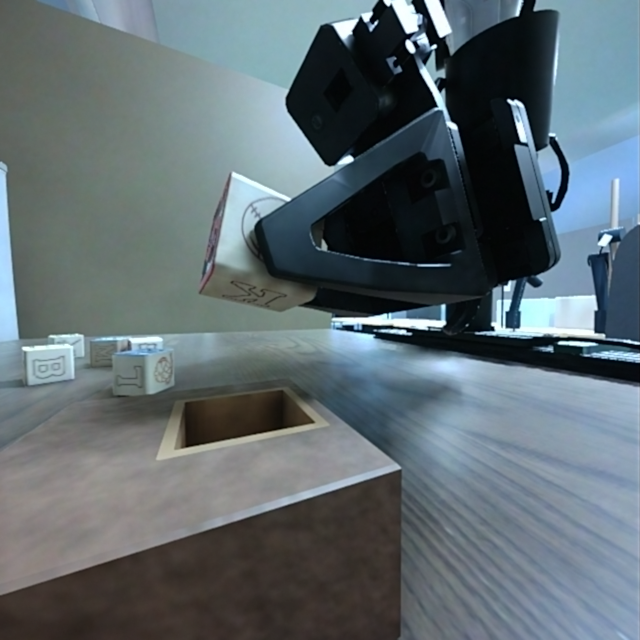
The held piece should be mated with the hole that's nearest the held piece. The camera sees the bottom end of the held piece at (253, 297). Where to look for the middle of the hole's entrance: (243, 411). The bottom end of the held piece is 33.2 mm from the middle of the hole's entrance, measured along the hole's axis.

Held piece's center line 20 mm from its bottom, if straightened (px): (252, 234)
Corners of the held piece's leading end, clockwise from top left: (211, 271), (316, 299), (279, 313), (197, 295)
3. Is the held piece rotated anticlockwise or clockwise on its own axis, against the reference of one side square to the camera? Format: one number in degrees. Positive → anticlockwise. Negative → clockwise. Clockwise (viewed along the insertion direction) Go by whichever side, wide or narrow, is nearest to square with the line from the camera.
15
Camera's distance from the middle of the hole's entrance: 8.2 cm
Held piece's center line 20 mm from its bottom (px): (262, 240)
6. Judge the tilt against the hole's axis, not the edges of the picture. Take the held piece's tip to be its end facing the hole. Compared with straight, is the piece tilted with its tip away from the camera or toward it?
It's tilted with its tip toward the camera.
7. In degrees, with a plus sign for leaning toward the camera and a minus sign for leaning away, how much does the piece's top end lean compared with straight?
-12°
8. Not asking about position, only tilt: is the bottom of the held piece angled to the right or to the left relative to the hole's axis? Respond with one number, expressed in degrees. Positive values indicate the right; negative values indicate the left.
-9
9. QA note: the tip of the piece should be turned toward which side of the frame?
Right
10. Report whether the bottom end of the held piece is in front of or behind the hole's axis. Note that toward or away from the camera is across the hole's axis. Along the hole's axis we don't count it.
Behind
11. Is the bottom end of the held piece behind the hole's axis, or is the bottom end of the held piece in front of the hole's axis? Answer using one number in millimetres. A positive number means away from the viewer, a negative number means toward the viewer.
9.8
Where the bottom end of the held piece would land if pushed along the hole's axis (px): (254, 399)
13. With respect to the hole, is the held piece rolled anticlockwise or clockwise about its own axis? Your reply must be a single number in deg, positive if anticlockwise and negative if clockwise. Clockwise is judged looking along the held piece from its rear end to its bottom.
7
